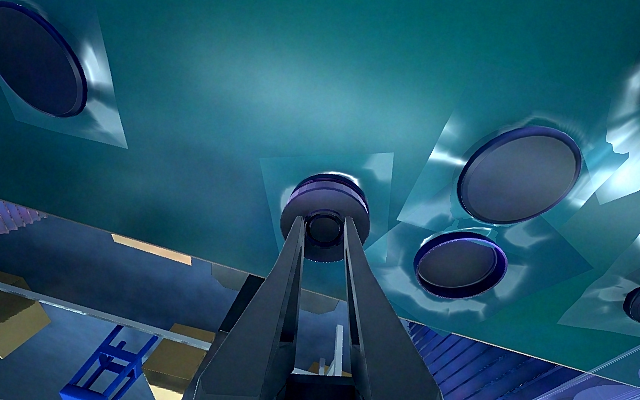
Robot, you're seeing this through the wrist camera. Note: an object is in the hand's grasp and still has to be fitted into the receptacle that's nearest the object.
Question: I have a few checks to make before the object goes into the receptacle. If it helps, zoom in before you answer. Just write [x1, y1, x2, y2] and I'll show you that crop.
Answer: [240, 100, 420, 280]
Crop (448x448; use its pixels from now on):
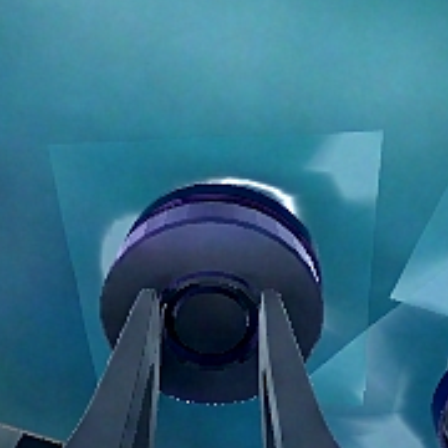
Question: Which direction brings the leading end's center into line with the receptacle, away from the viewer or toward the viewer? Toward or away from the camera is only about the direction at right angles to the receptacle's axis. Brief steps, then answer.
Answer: Leading end at [211, 296], receptacle at [216, 290]
Gap along the axis ≈ 15.1 mm
Pushed straight in, it lands at [217, 268]
Its miss has a component of 22.2 px toward the viewer
Scale that way ≈ 2.92 px/mm
Offset = 22.2 / 2.92 = 7.6 mm
=> Away
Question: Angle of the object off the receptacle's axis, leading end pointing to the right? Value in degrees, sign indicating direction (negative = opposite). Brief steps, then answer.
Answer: Leading end at [211, 296]
10 mm back along its center line: [210, 317]
If it were straight, that would be at [207, 317]
The difference has a component of 3.3 px to the right
At about 4.03 px/mm, that's 3.3 / 4.03 = 0.8 mm
Its back end leans asin(0.8 / 10) = 5° that way, so its leading end points to the left
=> -5
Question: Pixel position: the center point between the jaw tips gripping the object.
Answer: [209, 301]
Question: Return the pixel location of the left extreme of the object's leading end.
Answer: [110, 280]
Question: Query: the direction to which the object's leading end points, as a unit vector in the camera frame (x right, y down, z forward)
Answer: [0.04, -0.45, 0.89]
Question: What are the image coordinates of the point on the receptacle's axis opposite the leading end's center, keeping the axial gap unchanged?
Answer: [210, 319]
